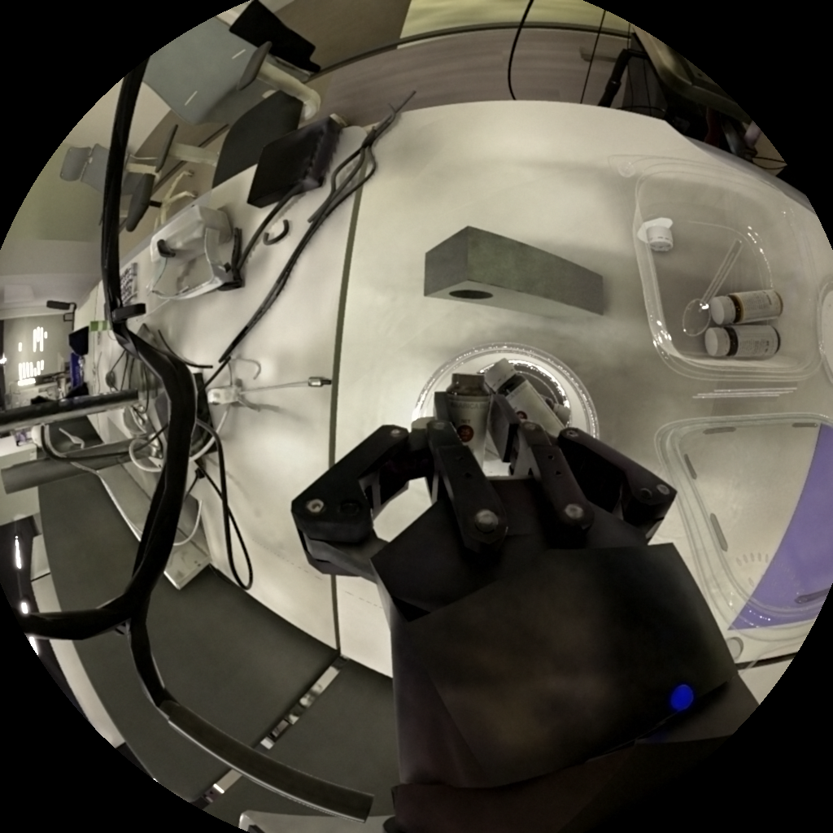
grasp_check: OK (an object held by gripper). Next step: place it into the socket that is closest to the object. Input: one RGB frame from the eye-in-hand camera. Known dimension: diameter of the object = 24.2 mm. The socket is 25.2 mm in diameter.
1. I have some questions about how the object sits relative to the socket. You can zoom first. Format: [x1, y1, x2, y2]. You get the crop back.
[390, 240, 630, 480]
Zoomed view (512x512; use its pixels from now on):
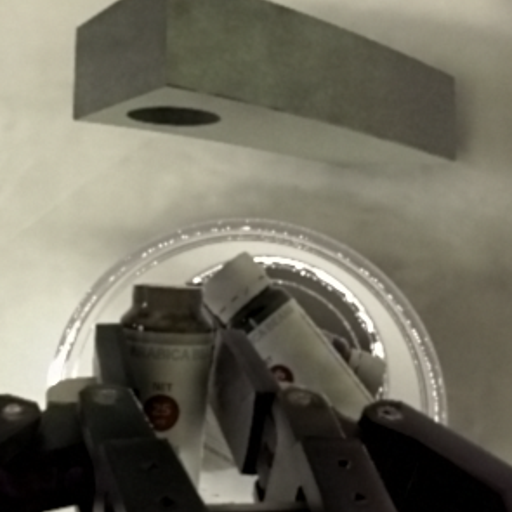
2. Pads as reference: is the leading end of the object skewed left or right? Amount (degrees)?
Right, 1 degree
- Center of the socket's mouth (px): (173, 116)
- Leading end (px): (168, 285)
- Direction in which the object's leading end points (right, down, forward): [0.04, -0.98, -0.19]
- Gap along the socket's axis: 44.8 mm
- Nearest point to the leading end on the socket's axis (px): (167, 284)
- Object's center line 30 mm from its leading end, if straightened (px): (161, 400)
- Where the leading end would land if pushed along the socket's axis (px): (175, 111)
